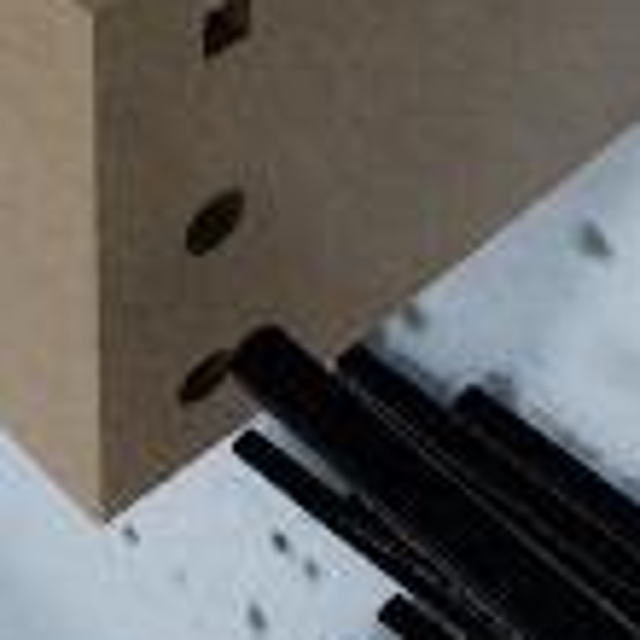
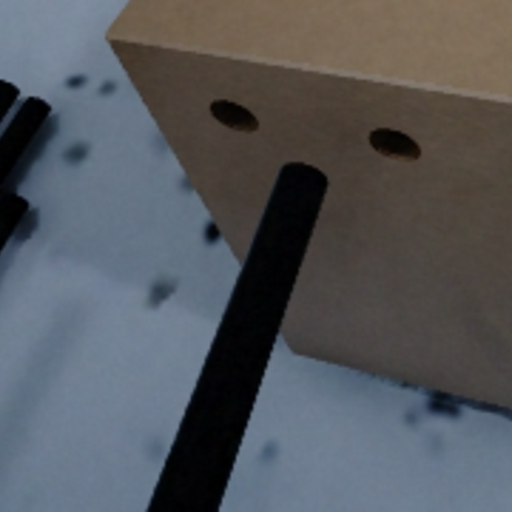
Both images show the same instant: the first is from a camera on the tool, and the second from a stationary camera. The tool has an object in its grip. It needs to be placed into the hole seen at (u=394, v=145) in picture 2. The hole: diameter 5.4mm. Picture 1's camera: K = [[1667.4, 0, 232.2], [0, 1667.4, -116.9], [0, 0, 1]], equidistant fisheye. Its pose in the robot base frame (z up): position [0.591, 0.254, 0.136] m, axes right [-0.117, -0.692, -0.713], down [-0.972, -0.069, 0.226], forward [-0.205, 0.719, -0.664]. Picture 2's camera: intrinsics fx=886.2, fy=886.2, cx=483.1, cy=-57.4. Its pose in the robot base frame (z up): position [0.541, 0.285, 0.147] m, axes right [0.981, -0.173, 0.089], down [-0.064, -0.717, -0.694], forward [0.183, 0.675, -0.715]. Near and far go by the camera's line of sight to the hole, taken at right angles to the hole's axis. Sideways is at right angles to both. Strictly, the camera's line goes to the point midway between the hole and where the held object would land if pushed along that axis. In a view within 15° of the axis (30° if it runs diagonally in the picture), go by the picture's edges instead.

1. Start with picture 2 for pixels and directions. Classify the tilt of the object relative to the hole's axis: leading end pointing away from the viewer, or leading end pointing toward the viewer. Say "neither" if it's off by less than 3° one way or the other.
away
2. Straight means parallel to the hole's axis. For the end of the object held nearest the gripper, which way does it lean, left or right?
right
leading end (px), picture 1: [255, 353]
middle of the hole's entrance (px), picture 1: [215, 222]
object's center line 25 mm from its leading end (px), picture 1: [521, 586]
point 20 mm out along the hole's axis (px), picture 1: [436, 409]
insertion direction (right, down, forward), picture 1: [-0.68, -0.48, 0.56]
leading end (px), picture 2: [303, 178]
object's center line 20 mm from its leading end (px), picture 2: [225, 394]
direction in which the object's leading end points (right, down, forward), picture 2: [0.15, -0.63, 0.77]
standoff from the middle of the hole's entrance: 6 mm
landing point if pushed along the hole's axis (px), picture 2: [328, 124]
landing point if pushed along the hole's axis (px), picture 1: [192, 297]
